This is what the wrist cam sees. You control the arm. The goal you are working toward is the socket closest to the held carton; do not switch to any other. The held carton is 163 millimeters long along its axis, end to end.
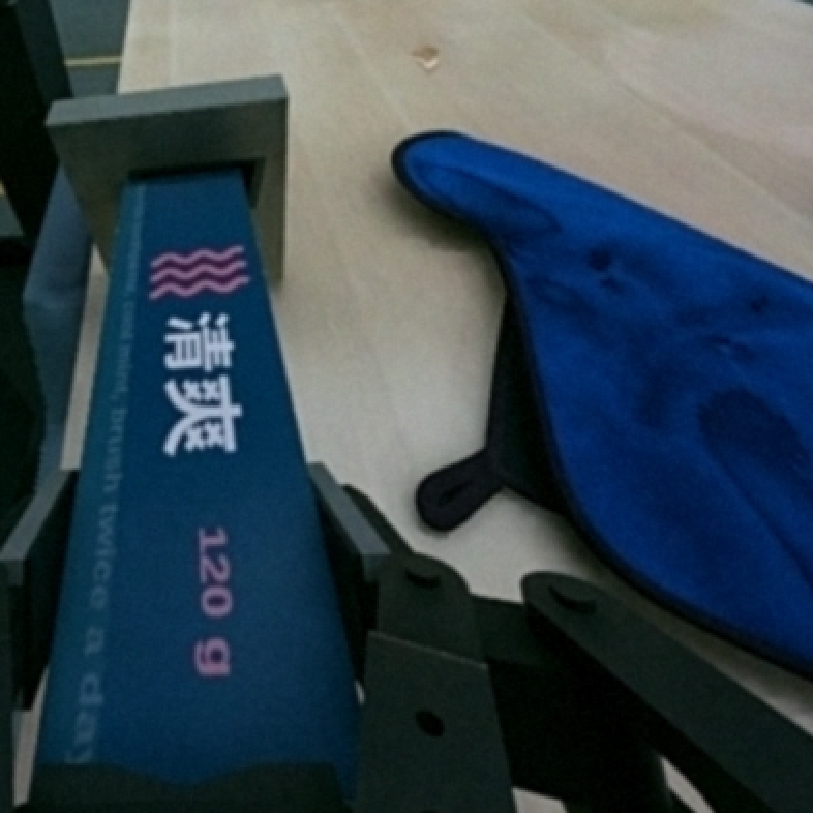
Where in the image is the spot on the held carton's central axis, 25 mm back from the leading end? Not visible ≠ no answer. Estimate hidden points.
(181, 236)

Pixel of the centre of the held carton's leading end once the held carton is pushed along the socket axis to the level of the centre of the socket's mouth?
(180, 191)

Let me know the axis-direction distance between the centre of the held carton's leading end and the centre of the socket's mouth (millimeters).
5

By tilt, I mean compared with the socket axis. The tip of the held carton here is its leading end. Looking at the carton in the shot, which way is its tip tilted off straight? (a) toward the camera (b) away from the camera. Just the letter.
b

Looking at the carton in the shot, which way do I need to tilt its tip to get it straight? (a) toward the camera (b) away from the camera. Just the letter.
a

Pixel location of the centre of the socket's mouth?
(194, 190)

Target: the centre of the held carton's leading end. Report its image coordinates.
(180, 200)

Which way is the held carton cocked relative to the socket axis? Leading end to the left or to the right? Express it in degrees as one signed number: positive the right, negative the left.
-1
